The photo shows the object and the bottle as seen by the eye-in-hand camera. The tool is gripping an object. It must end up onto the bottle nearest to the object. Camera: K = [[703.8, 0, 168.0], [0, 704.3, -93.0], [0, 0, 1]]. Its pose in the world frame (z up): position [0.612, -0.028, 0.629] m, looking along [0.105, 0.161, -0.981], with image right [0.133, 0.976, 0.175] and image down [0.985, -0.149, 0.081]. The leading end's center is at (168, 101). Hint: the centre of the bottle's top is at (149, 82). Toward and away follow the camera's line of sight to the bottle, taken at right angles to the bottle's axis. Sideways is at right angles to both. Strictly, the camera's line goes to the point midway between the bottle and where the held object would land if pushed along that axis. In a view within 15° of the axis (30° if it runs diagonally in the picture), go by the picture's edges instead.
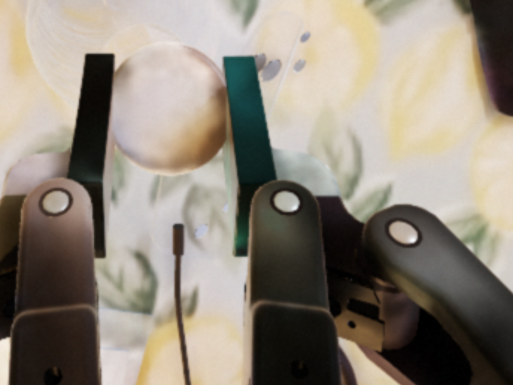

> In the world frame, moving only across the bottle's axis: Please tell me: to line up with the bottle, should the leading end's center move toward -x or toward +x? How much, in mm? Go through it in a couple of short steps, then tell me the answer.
Move to the right ≈ -2.0 mm, along [-0.29, 0.96, 0.00]
Move further from the camera ≈ -4.2 mm, along [0.96, 0.29, 0.00]
x: -2.0 × -0.29 + -4.2 × 0.96 = -3.5 mm
Final answer: -x, 3.5 mm
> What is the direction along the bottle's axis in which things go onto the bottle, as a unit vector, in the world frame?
[0.00, 0.00, -1.00]
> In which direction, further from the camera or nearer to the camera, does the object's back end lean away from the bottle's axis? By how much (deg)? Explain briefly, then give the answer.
If it were straight, the object would be seen about 22° from end-on
It's seen about 7° from end-on
Its back end leans 22 - 7 = 15° nearer to the camera, so its leading end points further from the camera
Final answer: nearer, 15°
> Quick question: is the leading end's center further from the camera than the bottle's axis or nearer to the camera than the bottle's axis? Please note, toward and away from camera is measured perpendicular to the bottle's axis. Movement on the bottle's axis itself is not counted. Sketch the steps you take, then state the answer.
Leading end at (168, 101), bottle at (149, 82)
Gap along the axis ≈ 5.8 mm
Pushed straight on, it lands at (164, 93)
Its miss has a component of 16.3 px further from the camera
Scale that way ≈ 3.92 px/mm
Offset = 16.3 / 3.92 = 4.2 mm
Final answer: further
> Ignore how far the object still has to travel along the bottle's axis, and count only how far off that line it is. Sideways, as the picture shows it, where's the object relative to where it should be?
Too far right
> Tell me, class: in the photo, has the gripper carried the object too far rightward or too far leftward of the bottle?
It has carried it too far rightward.
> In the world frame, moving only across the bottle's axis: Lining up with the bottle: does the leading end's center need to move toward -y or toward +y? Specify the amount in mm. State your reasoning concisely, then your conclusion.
Move to the right ≈ -2.0 mm, along [-0.29, 0.96, 0.00]
Move further from the camera ≈ -4.2 mm, along [0.96, 0.29, 0.00]
y: -2.0 × 0.96 + -4.2 × 0.29 = -3.1 mm
Final answer: -y, 3.1 mm
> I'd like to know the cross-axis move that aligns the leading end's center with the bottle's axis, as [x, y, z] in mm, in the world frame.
[-3.4, -3.1, 0.0]
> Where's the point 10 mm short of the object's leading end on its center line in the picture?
(169, 107)
